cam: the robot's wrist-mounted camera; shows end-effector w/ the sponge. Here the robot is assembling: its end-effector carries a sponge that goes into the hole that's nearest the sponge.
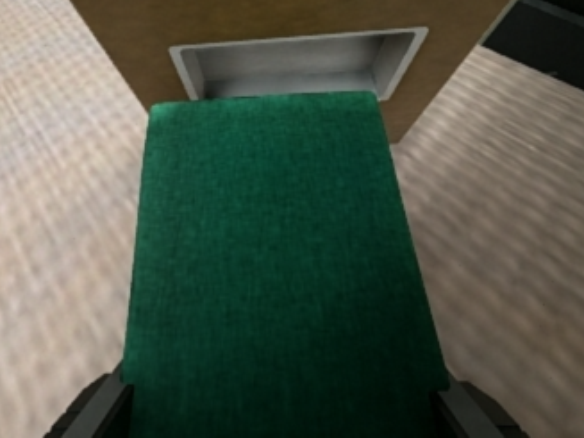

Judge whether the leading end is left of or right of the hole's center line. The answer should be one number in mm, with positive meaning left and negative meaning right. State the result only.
+12

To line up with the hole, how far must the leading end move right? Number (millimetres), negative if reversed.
+12

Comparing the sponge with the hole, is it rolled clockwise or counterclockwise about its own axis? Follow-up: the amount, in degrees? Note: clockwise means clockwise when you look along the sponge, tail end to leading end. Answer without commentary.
1 degree counterclockwise

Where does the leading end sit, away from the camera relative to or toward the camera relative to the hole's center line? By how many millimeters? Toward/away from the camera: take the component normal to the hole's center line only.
4 mm away

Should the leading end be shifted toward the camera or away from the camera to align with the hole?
Toward

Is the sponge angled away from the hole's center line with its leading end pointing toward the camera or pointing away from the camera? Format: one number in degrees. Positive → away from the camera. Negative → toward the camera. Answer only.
-6

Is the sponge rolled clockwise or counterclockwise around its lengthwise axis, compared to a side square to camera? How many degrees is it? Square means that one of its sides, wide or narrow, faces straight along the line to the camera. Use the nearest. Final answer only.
2 degrees counterclockwise

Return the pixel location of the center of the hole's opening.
[291, 76]

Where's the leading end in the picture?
[260, 115]

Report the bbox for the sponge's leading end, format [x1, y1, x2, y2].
[150, 85, 372, 136]

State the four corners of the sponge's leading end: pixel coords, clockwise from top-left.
[150, 101], [372, 85], [350, 126], [180, 136]

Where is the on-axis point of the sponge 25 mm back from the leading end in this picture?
[265, 192]

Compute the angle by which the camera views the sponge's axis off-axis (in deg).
65

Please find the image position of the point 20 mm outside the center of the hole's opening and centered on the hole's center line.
[299, 128]

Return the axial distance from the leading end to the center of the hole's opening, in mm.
12

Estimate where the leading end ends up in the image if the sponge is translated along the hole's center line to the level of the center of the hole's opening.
[259, 87]

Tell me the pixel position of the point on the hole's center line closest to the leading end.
[295, 105]

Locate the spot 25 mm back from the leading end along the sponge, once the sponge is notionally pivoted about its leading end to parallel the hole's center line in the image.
[264, 190]
